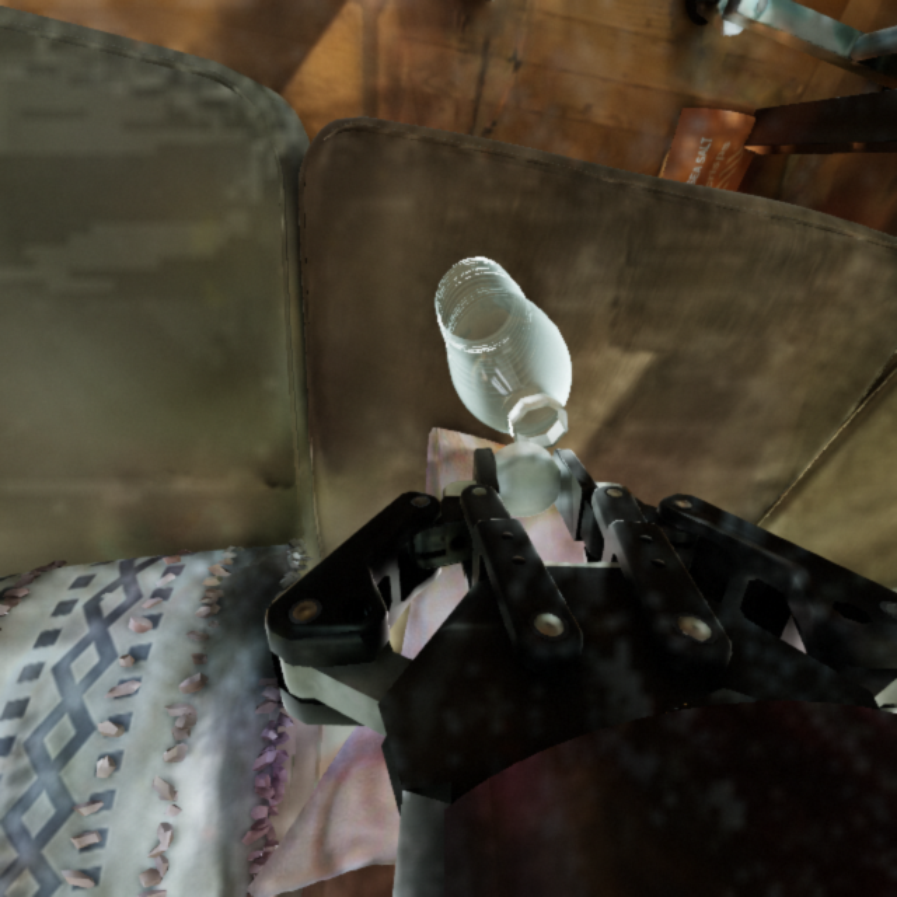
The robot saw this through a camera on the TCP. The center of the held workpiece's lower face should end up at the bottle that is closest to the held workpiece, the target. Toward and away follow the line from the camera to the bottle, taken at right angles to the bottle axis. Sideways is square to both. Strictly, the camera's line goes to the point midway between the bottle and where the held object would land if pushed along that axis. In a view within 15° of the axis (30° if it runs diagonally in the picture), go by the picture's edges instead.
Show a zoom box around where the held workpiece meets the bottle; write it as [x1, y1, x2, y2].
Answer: [420, 340, 590, 510]
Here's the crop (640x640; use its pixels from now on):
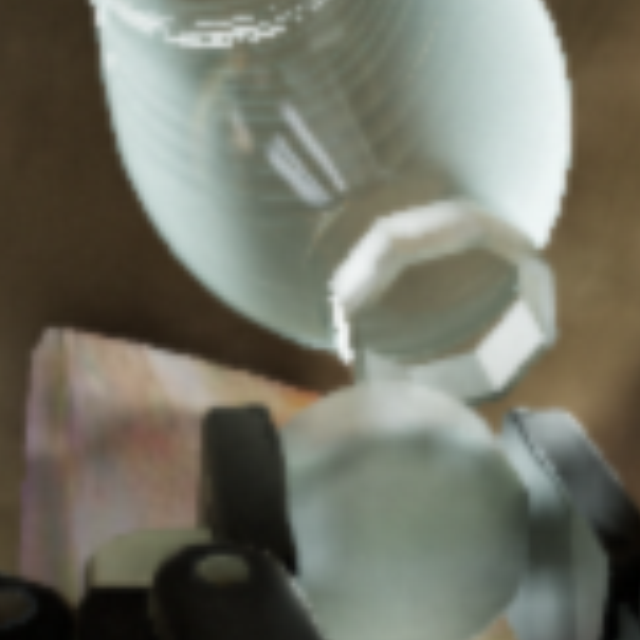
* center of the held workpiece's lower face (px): (378, 502)
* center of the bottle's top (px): (452, 331)
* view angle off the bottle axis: 38°

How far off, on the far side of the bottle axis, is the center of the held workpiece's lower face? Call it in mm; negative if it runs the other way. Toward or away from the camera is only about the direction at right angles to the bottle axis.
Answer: 12

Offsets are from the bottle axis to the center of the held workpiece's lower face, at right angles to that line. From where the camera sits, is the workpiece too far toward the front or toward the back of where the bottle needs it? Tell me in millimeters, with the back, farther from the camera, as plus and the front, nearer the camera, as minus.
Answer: +12 mm
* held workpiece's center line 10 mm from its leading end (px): (394, 543)
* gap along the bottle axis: 9 mm

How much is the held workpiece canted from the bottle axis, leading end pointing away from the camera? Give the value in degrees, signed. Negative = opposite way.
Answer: 15

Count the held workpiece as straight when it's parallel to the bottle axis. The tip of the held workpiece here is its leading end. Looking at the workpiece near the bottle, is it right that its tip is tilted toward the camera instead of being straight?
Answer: No

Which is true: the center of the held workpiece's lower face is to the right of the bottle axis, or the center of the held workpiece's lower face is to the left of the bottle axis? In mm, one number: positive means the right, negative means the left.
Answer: -15
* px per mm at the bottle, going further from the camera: 7.1
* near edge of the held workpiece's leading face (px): (328, 392)
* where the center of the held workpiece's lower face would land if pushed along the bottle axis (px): (360, 454)
